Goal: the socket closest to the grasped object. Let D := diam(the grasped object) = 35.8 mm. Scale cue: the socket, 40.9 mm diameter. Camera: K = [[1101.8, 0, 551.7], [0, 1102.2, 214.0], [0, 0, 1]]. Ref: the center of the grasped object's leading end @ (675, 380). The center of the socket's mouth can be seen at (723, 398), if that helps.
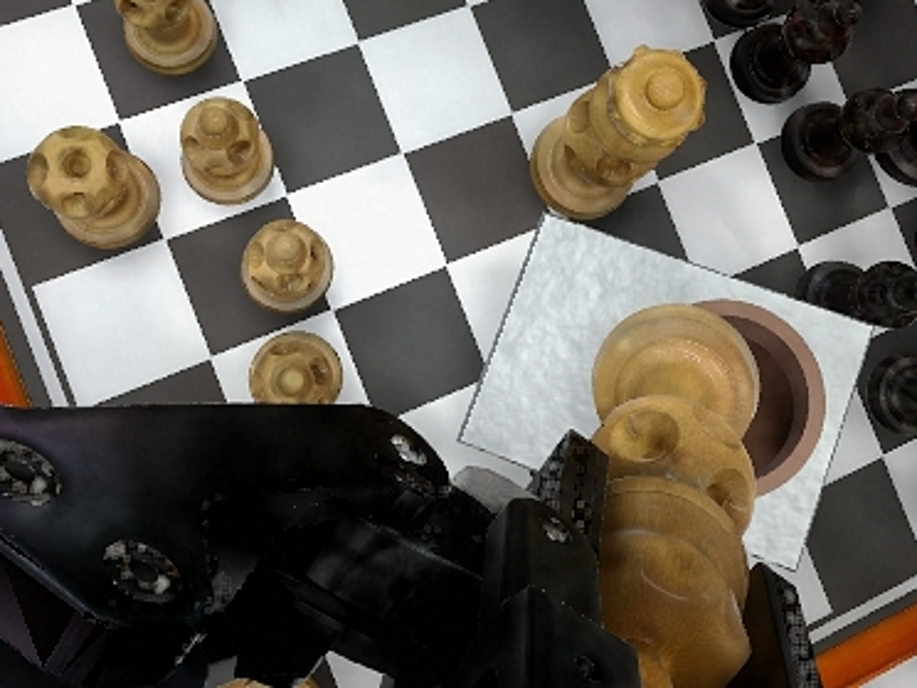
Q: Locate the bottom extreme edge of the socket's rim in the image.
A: (726, 485)
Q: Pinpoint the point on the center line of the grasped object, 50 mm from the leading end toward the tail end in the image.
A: (663, 484)
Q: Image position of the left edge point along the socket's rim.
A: (639, 399)
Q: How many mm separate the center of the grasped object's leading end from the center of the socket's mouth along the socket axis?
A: Unclear from nearly end-on: about 29 to 57 mm. A look from the side would help.
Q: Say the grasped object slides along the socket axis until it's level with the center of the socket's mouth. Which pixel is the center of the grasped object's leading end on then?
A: (675, 389)
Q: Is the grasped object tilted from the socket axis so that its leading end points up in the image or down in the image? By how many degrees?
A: Up, 25 deg
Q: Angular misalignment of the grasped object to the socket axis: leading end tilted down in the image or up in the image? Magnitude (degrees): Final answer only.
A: Up, 25 deg
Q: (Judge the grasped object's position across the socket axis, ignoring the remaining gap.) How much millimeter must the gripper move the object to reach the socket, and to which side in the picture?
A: 12 mm to the right
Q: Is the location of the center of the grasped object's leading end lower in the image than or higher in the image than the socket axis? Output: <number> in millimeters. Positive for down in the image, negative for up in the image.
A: -2
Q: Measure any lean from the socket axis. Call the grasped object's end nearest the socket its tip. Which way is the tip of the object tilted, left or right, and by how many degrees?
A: Right, 3 degrees
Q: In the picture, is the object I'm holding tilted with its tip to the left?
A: No
